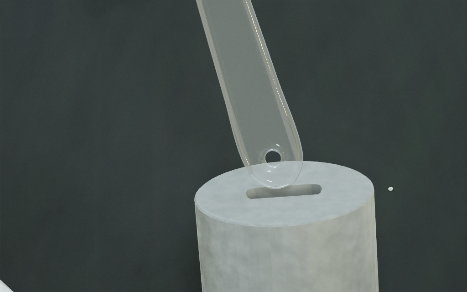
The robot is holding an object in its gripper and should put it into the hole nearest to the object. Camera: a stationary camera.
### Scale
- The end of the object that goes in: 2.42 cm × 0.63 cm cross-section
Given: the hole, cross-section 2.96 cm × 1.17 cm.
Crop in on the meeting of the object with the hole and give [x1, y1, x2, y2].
[130, 0, 410, 280]
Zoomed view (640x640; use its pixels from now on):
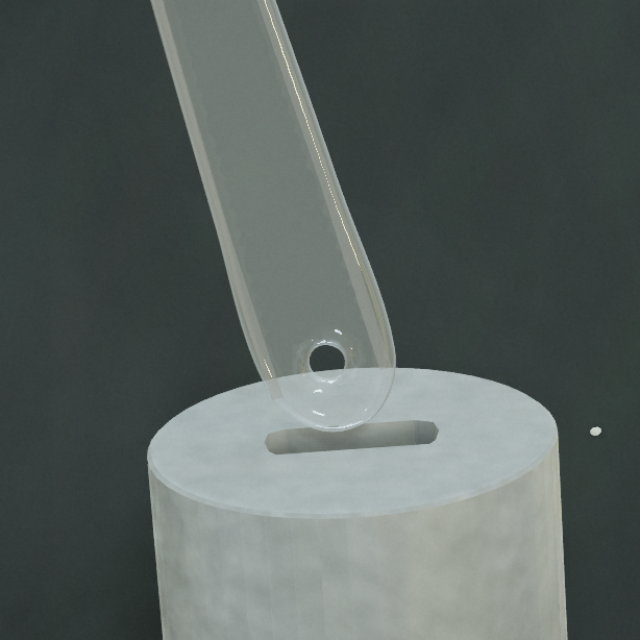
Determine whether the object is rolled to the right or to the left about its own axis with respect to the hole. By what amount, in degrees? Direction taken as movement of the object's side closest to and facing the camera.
left, 5°
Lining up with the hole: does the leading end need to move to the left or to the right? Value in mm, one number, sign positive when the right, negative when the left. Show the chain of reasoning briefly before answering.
Leading end at (350, 429), hole at (351, 436)
Gap along the axis ≈ 1.5 mm
Pushed straight in, it lands at (350, 437)
Its miss has a component of 0.7 px to the left
Scale that way ≈ 5.92 px/mm
Offset = 0.7 / 5.92 = 0.1 mm
So: 0.1
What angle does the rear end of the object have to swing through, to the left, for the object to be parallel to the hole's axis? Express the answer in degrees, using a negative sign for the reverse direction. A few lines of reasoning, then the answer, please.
Leading end at (350, 429)
50 mm back along its center line: (260, 152)
If it were straight, that would be at (331, 145)
The difference has a component of 71.7 px to the left
At about 6.06 px/mm, that's 71.7 / 6.06 = 11.8 mm
Its rear end leans asin(11.8 / 50) = 14° that way, so its leading end points to the right
So: -14
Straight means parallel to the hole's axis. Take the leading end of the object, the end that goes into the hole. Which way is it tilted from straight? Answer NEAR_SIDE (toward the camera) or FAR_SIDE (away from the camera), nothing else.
NEAR_SIDE
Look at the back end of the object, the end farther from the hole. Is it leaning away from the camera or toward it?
Away
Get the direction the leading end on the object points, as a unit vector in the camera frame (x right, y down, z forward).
[0.31, 0.92, 0.23]
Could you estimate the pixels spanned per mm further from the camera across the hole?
2.1
